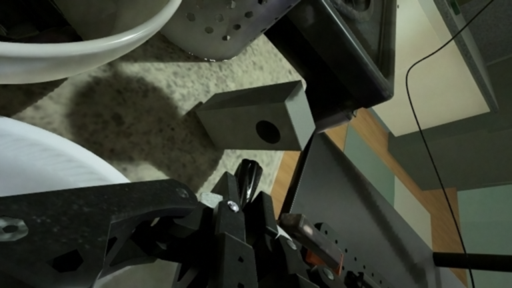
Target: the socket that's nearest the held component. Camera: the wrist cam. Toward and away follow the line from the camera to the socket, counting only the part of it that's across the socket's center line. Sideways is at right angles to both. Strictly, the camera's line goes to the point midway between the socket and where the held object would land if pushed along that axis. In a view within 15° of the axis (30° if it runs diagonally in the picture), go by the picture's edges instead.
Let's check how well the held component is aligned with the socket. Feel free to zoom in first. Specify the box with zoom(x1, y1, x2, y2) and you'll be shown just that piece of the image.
zoom(180, 90, 310, 220)
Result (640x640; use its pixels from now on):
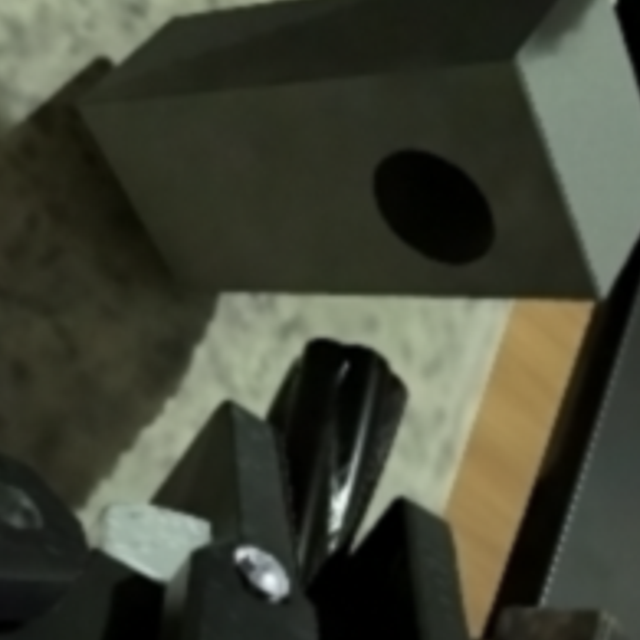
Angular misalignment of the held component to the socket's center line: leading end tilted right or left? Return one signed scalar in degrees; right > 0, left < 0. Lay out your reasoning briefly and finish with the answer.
Leading end at (351,375)
20 mm back along its center line: (301,502)
If it were straight, that would be at (270,490)
The difference has a component of 31.5 px right
At about 8.48 px/mm, that's 31.5 / 8.48 = 3.7 mm
Its tail end leans asin(3.7 / 20) = 11° that way, so its leading end points left
=> -11
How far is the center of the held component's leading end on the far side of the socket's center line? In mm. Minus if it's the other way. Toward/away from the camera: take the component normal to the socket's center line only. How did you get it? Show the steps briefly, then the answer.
Leading end at (351,375), socket at (432,208)
Gap along the axis ≈ 20.8 mm
Pushed straight in, it lands at (423,274)
Its miss has a component of 58.7 px away from the camera
Scale that way ≈ 4.89 px/mm
Offset = 58.7 / 4.89 = 12.0 mm
=> 12.0
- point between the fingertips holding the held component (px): (293,537)
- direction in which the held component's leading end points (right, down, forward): [0.29, -0.69, 0.67]
